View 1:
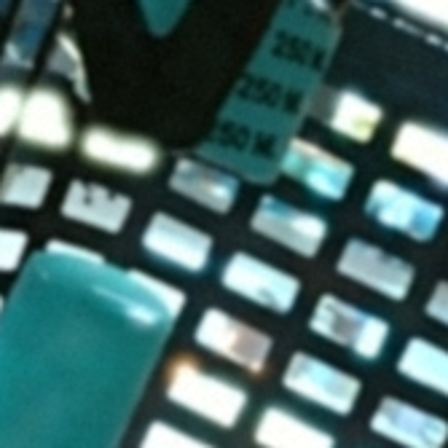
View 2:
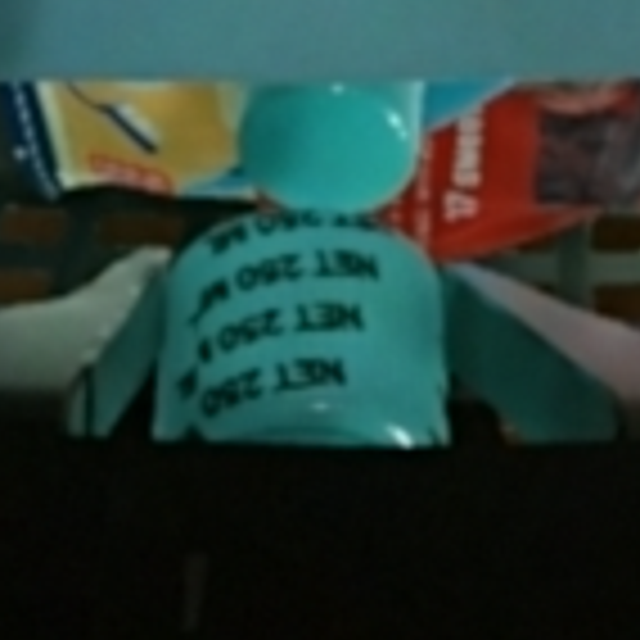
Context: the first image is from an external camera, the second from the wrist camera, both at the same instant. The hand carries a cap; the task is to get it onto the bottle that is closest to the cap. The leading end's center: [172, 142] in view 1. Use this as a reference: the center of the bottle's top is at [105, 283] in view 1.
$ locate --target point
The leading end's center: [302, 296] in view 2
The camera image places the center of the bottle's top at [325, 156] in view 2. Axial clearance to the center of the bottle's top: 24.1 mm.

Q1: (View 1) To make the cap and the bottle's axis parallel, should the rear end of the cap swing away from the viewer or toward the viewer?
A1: Toward

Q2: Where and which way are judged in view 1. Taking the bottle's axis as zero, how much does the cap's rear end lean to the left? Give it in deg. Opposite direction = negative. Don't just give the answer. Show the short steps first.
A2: Leading end at [172, 142]
10 mm back along its center line: [200, 83]
If it were straight, that would be at [200, 83]
The difference has a component of 0.9 px to the right
At about 6.6 px/mm, that's 0.9 / 6.6 = 0.1 mm
Its rear end leans asin(0.1 / 10) = 1° that way, so its leading end points to the left
Final answer: -1
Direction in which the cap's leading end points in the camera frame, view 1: [-0.44, 0.90, -0.05]
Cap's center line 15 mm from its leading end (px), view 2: [301, 397]
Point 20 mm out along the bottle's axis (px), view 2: [310, 270]
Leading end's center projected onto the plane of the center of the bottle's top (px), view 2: [320, 156]
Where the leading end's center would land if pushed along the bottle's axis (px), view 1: [104, 283]
